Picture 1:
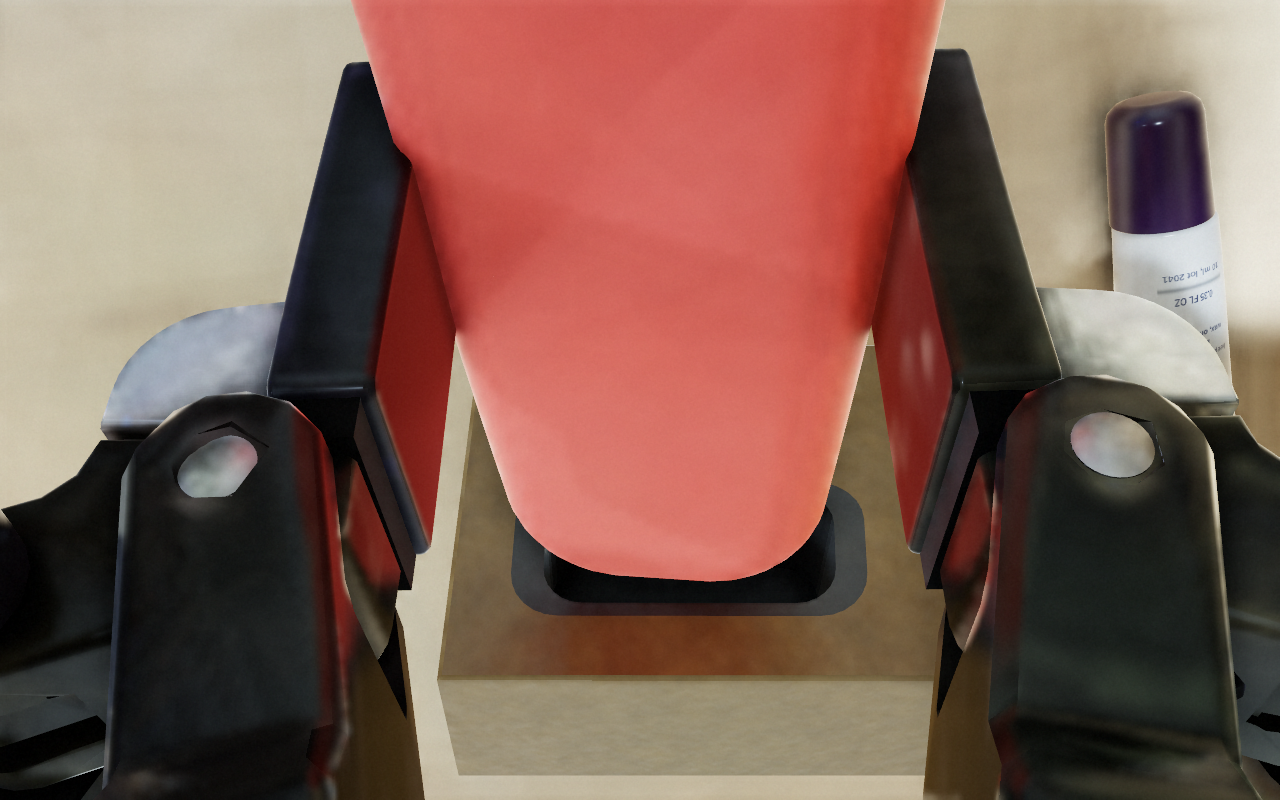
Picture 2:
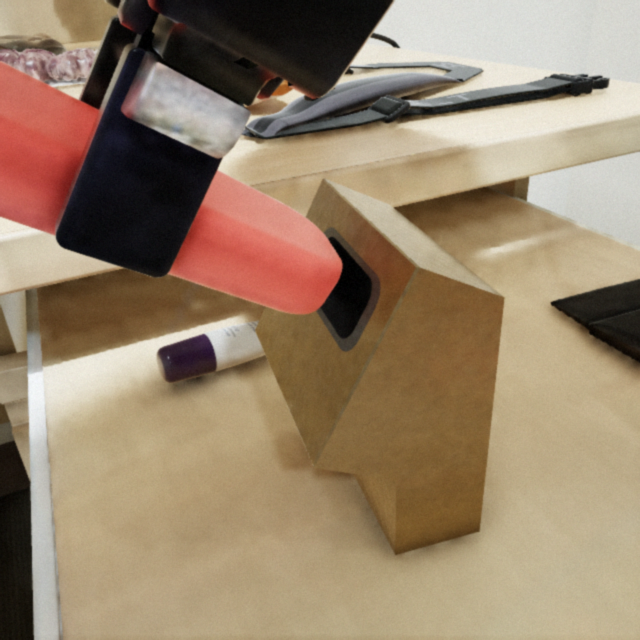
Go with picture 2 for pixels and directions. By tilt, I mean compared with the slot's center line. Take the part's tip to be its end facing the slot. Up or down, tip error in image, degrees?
Down 4.4°

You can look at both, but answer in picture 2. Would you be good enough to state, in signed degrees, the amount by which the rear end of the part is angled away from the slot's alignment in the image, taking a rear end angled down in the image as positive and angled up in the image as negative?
-4.4°

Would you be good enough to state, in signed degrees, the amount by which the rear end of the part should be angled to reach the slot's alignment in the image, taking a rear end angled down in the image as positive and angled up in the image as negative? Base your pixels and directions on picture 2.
+4.4°

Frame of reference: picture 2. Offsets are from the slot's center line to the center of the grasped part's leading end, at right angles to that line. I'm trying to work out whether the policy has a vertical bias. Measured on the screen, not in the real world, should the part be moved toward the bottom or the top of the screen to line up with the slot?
Bottom

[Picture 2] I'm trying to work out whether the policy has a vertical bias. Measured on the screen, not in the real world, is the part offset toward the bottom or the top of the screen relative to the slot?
Top

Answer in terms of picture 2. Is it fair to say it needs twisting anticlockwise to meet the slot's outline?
Yes

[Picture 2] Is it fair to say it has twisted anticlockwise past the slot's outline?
No

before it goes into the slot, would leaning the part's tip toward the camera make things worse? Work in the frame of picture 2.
no

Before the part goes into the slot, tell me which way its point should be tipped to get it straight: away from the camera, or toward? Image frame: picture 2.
Toward

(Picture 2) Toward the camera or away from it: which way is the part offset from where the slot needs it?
Toward

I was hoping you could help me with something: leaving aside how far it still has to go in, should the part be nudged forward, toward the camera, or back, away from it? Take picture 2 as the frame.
back

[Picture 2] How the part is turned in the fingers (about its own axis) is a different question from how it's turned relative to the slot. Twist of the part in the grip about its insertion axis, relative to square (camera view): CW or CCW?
CW

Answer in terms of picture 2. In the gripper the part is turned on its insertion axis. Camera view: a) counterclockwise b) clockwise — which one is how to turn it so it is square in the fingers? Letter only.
a

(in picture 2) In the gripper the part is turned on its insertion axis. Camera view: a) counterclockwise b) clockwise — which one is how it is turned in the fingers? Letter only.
b
